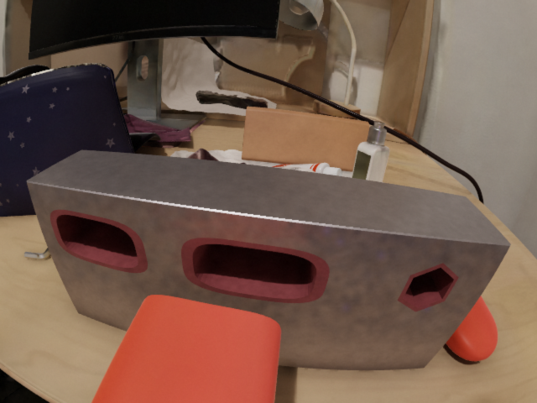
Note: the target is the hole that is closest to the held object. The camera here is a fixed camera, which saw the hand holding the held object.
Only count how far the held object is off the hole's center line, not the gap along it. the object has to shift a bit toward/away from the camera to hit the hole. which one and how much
toward, 5.0 mm
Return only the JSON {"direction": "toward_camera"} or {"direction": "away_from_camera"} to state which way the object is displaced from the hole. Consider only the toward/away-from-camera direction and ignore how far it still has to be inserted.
{"direction": "away_from_camera"}
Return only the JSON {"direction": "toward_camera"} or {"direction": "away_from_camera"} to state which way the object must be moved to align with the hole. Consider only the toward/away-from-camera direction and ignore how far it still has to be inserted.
{"direction": "toward_camera"}
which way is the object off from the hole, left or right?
left
